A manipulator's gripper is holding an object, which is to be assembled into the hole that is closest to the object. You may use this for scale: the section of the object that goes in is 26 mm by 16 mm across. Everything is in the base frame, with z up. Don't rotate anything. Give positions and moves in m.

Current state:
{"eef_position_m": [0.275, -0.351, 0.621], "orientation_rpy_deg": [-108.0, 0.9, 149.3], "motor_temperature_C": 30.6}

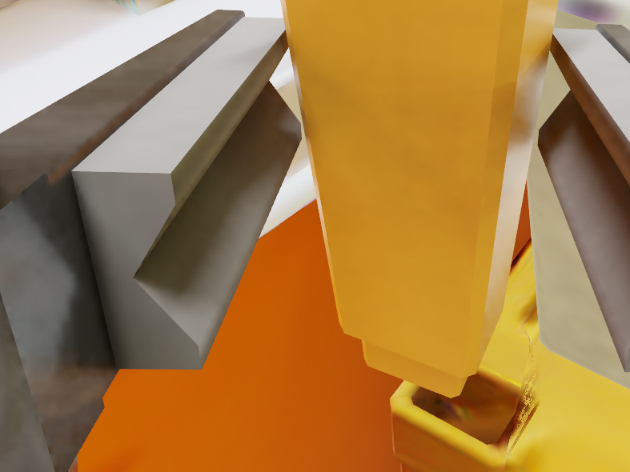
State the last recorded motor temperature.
30.6 C
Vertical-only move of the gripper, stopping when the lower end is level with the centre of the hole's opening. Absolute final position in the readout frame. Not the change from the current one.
[0.275, -0.351, 0.599]
